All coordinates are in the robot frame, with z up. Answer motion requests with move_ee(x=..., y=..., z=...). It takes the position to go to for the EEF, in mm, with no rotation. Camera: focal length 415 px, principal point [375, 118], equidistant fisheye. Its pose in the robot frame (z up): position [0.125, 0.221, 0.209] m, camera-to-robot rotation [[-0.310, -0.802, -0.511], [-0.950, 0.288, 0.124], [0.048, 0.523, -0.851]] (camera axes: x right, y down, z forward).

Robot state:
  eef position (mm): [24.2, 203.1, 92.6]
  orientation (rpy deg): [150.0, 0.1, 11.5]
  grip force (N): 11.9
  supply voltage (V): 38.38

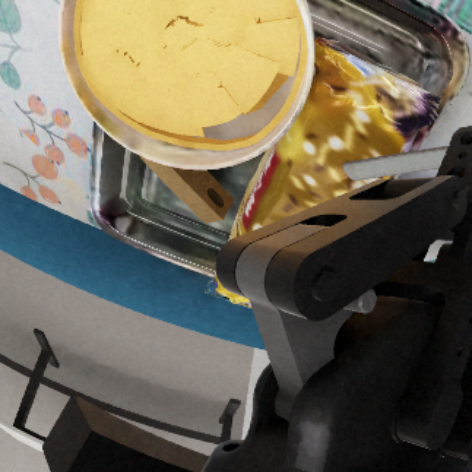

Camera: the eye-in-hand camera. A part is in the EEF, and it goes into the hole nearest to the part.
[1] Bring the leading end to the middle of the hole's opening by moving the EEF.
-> move_ee(x=8.7, y=294.5, z=62.7)

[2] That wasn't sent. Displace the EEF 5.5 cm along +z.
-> move_ee(x=24.2, y=203.1, z=147.6)
